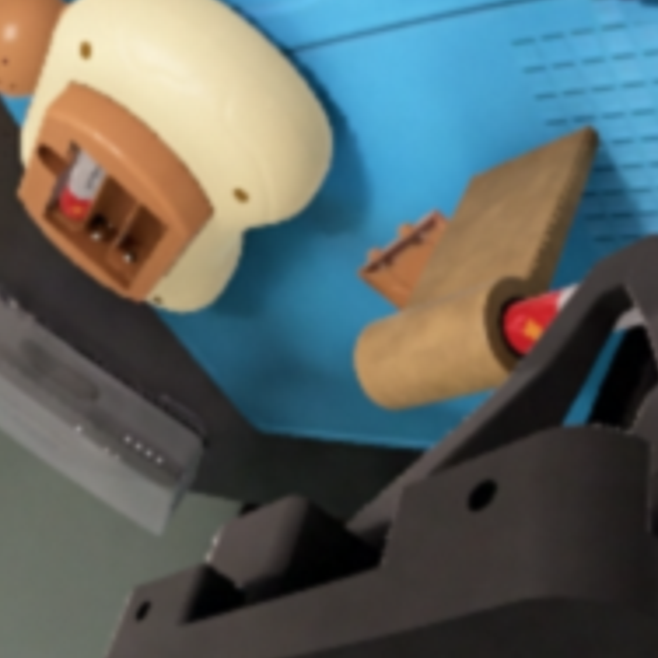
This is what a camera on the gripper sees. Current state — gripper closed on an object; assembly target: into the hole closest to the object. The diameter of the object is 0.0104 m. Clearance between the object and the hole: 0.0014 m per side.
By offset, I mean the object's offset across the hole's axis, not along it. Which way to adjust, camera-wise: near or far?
Far.
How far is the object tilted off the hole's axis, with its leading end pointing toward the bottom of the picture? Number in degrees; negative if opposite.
0
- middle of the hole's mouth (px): (521, 328)
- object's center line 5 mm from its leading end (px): (535, 325)
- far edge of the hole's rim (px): (541, 322)
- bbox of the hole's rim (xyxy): [498, 296, 543, 360]
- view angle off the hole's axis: 49°
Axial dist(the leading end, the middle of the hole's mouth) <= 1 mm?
yes
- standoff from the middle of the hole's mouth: 0.2 mm
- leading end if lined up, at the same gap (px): (522, 327)
